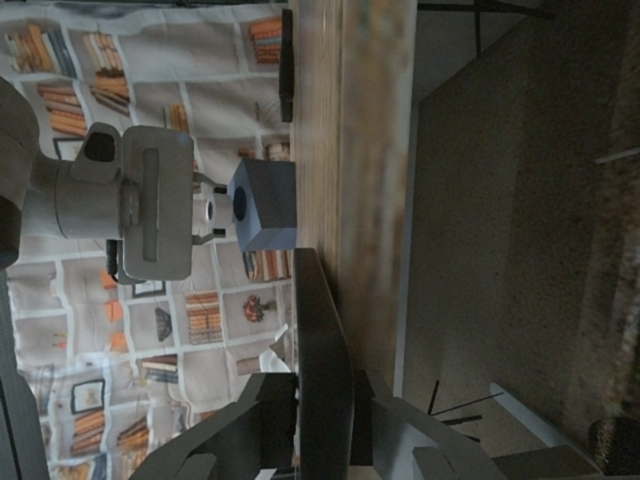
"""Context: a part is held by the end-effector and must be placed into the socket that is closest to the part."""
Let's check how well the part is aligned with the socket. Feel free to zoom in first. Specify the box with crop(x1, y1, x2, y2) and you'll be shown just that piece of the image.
crop(180, 160, 280, 260)
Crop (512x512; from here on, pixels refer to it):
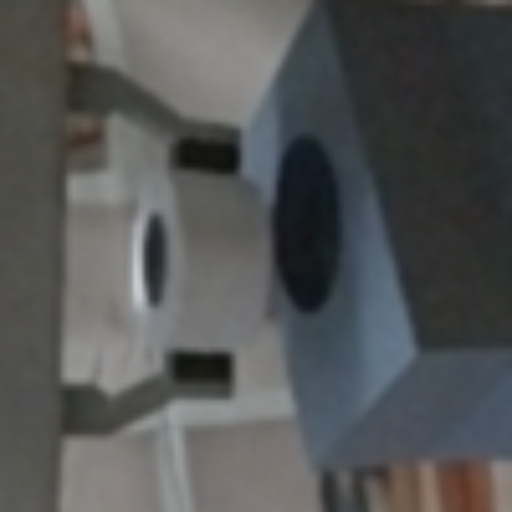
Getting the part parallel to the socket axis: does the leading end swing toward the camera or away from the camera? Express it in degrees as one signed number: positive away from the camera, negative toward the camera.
1
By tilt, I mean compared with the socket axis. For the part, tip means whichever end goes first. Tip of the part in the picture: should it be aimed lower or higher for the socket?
higher
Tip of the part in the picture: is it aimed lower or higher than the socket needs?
lower
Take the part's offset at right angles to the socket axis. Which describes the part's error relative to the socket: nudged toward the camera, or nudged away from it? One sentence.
It's nudged away from the camera.
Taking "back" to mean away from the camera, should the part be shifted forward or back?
forward
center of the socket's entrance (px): (305, 225)
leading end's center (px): (242, 265)
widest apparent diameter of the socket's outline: 180 px
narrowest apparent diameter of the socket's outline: 68 px
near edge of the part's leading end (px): (271, 266)
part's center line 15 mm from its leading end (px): (190, 261)
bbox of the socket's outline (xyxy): [273, 134, 341, 314]
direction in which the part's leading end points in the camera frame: [0.77, 0.00, 0.63]
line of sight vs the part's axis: 73 deg
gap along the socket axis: 14.7 mm
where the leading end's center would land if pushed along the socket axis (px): (290, 265)
